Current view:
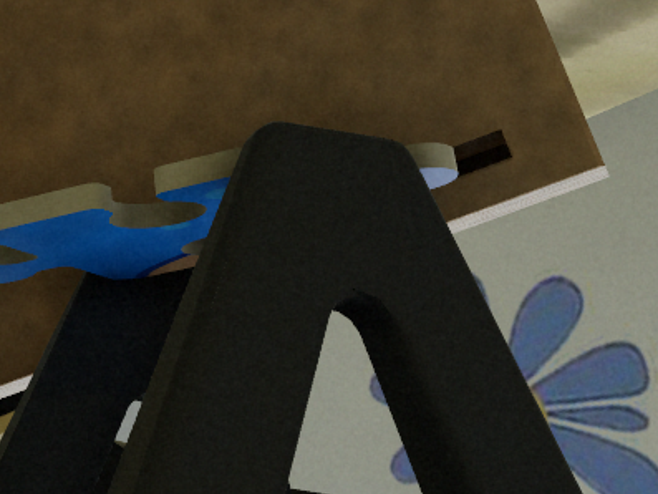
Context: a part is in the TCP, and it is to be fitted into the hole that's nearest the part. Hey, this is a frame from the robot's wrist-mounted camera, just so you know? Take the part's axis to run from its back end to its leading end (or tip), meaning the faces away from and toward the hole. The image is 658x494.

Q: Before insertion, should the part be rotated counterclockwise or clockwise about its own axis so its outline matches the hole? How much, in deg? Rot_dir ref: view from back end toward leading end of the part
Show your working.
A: Across its leading end, its midline runs from [246, 233] to [249, 254]
Matched to the hole, that would run from [245, 233] to [251, 254]
So it's rolled about 8° clockwise
=> Counterclockwise, 8°
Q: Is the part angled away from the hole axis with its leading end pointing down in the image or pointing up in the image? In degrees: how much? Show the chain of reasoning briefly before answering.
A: Leading end at [248, 243]
30 mm back along its center line: [124, 188]
If it were straight, that would be at [153, 242]
The difference has a component of 54.2 px up in the image
At about 11.9 px/mm, that's 54.2 / 11.9 = 4.6 mm
Its back end leans asin(4.6 / 30) = 9° that way, so its leading end points down in the image
=> Down, 9°
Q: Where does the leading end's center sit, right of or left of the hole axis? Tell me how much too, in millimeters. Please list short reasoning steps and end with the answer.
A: Leading end at [248, 243], hole at [308, 217]
Gap along the axis ≈ 30.2 mm
Pushed straight in, it lands at [312, 244]
Its miss has a component of 3.7 px right
Scale that way ≈ 7.6 px/mm
Offset = 3.7 / 7.6 = 0.5 mm
=> Right, 0.5 mm
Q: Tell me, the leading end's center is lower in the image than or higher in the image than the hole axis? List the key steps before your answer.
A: Leading end at [248, 243], hole at [308, 217]
Gap along the axis ≈ 30.2 mm
Pushed straight in, it lands at [312, 244]
Its miss has a component of 27.9 px down in the image
Scale that way ≈ 8.06 px/mm
Offset = 27.9 / 8.06 = 3.5 mm
=> Lower
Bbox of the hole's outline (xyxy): [115, 129, 512, 301]
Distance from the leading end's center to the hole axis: 3.5 mm
